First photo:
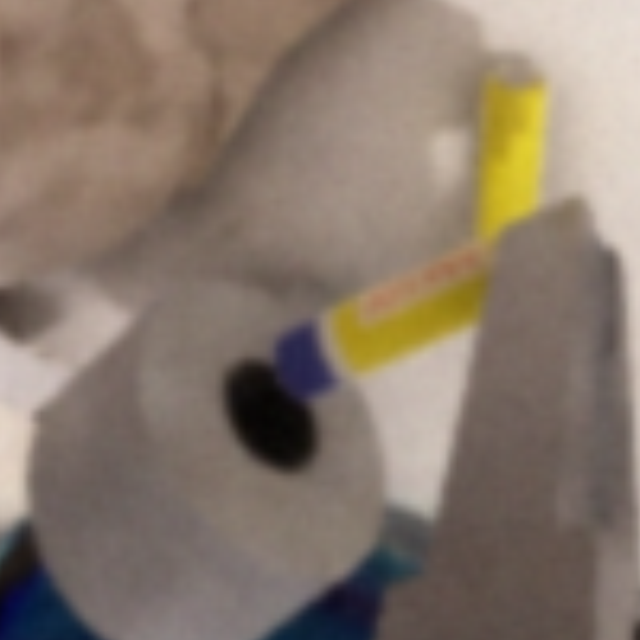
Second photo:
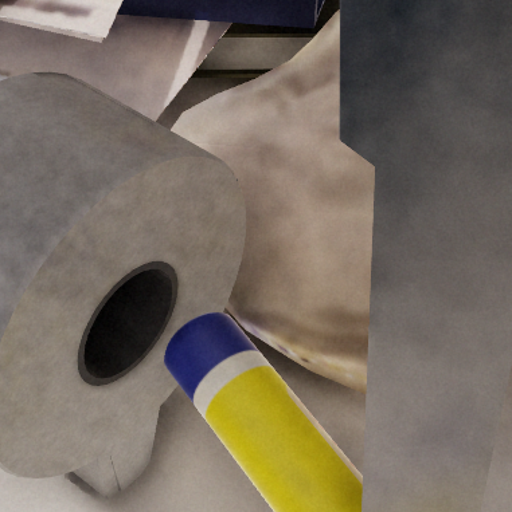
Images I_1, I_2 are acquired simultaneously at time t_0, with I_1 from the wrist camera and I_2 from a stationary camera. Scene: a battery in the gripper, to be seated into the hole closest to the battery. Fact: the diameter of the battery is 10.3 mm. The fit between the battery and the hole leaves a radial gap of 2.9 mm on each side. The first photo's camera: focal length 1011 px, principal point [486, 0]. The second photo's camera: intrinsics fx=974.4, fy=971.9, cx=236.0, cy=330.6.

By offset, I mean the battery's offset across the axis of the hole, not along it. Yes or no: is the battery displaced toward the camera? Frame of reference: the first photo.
Yes
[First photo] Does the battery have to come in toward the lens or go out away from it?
out
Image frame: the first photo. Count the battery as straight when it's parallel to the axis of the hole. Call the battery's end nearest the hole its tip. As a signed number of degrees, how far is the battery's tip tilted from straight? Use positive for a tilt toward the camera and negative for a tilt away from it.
+8°
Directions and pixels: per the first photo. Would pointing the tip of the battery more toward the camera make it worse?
Yes
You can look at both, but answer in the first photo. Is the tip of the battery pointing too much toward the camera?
Yes
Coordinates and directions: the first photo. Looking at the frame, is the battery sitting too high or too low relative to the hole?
Too high
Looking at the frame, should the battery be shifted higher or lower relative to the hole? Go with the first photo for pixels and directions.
Lower
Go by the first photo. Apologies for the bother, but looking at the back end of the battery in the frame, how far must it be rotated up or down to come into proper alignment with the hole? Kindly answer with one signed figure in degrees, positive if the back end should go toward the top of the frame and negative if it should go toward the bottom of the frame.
+15°
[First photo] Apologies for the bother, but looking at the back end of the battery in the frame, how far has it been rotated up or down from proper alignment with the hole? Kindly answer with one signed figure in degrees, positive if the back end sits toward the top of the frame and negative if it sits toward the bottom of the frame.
-15°
